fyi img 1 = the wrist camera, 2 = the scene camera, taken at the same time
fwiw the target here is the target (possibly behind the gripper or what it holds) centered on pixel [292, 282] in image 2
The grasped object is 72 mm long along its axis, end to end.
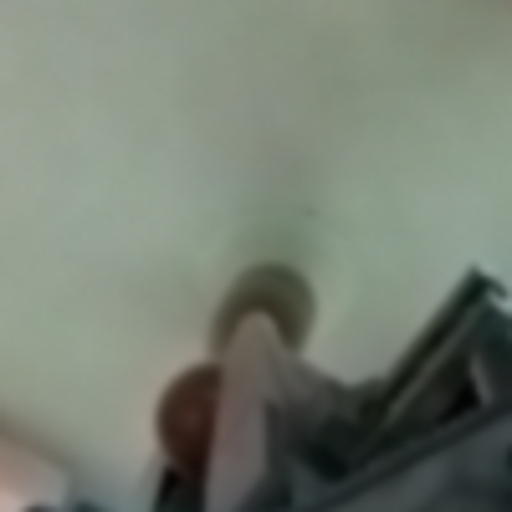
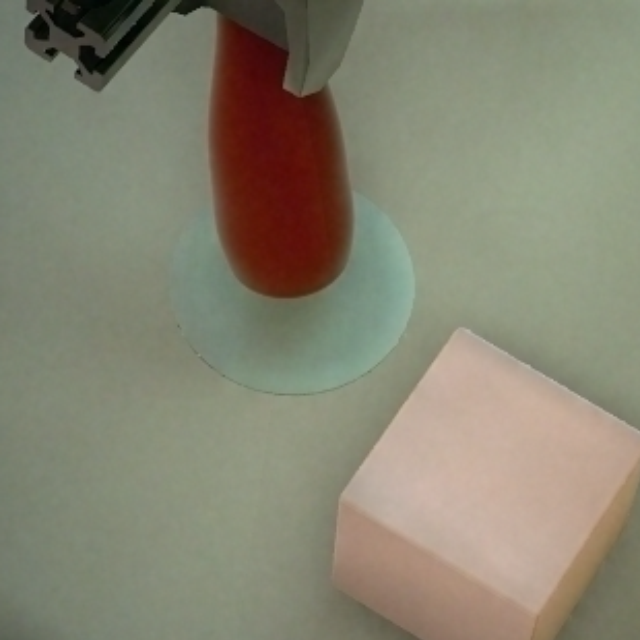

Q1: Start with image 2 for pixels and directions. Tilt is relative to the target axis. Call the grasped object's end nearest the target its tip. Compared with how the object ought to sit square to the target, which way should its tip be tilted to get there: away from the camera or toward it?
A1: Away from the camera

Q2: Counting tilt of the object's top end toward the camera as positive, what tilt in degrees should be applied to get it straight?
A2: 15°

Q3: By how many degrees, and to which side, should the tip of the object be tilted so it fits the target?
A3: 7° to the left

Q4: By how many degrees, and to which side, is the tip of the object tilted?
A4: 7° to the right
